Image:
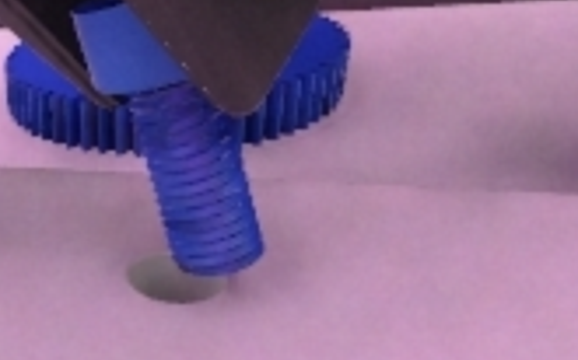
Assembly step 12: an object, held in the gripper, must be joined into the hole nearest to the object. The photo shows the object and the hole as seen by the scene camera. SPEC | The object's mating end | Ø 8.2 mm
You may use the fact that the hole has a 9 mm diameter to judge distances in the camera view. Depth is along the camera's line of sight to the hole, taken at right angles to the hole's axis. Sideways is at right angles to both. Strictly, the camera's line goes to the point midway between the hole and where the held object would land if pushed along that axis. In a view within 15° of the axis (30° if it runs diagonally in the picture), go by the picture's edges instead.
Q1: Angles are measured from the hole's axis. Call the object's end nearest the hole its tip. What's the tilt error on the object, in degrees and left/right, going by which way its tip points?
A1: 16° right
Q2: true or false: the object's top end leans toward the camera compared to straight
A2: false
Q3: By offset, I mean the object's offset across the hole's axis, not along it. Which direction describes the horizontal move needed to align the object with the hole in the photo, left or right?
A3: Left
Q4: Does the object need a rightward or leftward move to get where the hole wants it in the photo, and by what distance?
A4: Leftward, 3.8 mm
